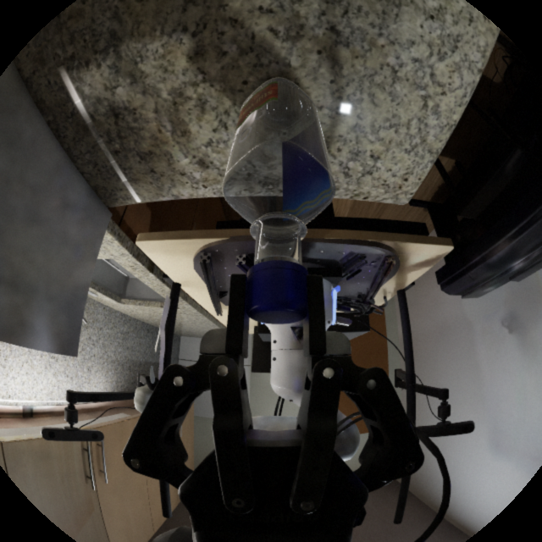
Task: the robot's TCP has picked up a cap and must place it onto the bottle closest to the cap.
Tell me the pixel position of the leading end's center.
[277, 274]

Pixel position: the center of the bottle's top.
[278, 265]

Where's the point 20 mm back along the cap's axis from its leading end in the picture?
[277, 313]

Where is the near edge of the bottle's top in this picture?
[278, 254]

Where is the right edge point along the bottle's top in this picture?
[302, 265]

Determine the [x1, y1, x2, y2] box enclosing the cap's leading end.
[247, 259, 308, 287]

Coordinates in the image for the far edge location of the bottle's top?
[277, 274]

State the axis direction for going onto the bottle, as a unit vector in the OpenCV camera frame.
[0.03, -0.92, 0.39]

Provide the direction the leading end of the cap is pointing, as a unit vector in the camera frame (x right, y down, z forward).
[0.02, -0.89, 0.46]

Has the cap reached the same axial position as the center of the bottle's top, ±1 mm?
no

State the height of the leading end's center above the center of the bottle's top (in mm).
7 mm

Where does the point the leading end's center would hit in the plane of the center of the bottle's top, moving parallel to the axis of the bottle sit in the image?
[278, 262]

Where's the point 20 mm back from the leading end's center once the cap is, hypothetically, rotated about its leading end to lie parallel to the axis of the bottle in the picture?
[277, 314]

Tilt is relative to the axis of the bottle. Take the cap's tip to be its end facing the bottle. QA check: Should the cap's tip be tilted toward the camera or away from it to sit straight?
The tip should be tilted 4.2° toward the camera.

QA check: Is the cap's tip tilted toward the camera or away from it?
The tip is tilted 4.2° away from the camera.

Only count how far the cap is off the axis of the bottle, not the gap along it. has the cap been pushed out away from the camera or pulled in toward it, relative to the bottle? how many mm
pulled in toward the camera, 3 mm

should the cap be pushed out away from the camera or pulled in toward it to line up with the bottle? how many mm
pushed out away from the camera, 3 mm
